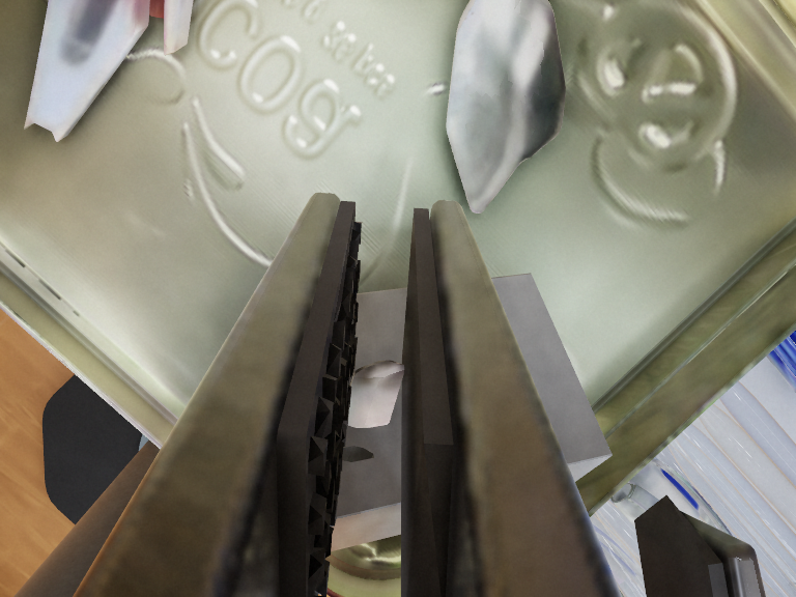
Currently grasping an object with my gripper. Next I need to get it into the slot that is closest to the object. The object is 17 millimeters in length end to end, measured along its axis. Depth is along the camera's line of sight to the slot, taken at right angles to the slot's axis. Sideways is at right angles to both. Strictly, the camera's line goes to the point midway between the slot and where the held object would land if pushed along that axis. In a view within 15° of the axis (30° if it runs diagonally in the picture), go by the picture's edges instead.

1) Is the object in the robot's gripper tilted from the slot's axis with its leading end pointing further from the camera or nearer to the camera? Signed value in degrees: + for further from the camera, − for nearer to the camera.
-5

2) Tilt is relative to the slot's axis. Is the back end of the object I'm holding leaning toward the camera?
No.

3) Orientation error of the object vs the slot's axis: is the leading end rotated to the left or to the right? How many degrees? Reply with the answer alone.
Right, 3 deg

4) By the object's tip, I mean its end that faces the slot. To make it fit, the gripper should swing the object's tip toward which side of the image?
Left

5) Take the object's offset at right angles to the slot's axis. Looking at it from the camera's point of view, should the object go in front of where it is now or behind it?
behind

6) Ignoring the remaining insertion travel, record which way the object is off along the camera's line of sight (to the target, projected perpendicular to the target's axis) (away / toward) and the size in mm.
Toward, 7 mm

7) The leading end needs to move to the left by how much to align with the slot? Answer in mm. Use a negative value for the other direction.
0
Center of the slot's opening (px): [352, 454]
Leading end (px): [364, 424]
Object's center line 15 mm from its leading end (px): [380, 371]
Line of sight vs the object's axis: 29 deg
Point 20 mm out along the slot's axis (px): [369, 414]
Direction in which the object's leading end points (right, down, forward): [-0.18, 0.62, 0.76]
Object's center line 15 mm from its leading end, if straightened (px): [382, 381]
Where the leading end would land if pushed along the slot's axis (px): [338, 485]
